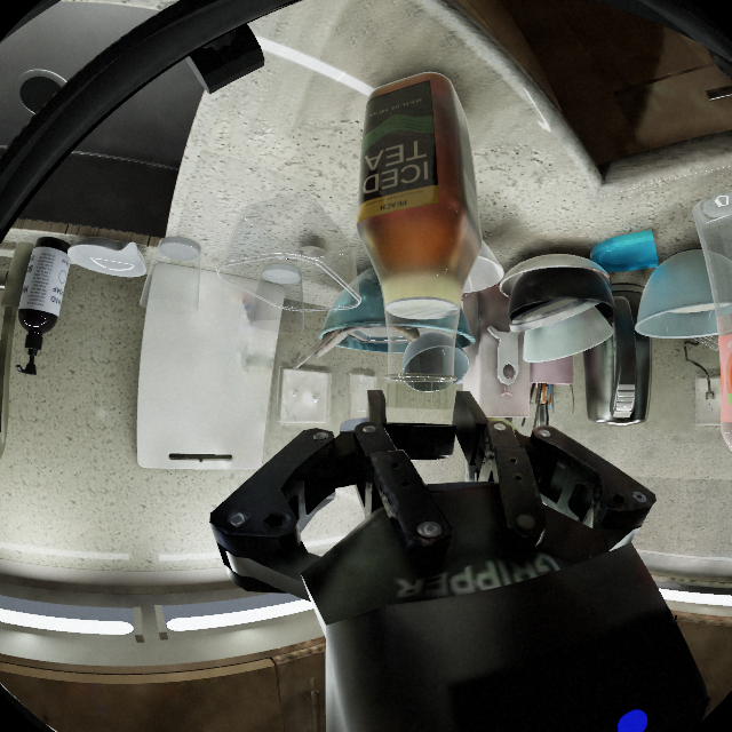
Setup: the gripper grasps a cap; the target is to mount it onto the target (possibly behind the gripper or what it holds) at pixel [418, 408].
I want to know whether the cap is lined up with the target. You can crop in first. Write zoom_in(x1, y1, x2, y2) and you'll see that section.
zoom_in(350, 380, 480, 510)
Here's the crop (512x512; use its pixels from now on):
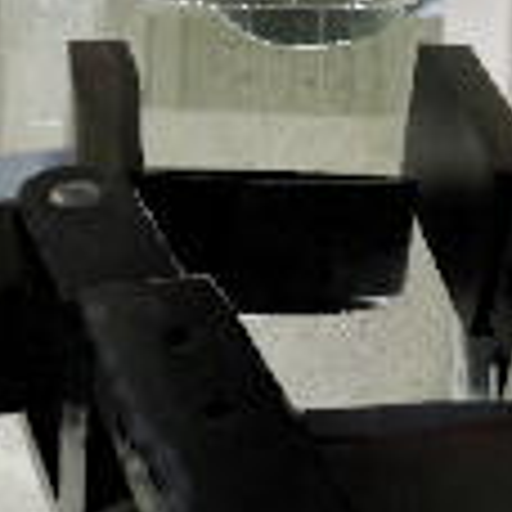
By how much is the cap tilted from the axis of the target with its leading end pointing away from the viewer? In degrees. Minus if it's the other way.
1.6
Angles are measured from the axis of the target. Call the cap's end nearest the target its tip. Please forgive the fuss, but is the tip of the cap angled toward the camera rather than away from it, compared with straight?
No
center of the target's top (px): x=270, y=113
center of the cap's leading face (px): x=265, y=174
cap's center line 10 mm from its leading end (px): x=262, y=251
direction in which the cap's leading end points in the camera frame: [0.05, -0.99, 0.13]
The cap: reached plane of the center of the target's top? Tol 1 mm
no
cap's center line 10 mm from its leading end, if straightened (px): x=262, y=251
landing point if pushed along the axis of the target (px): x=268, y=113
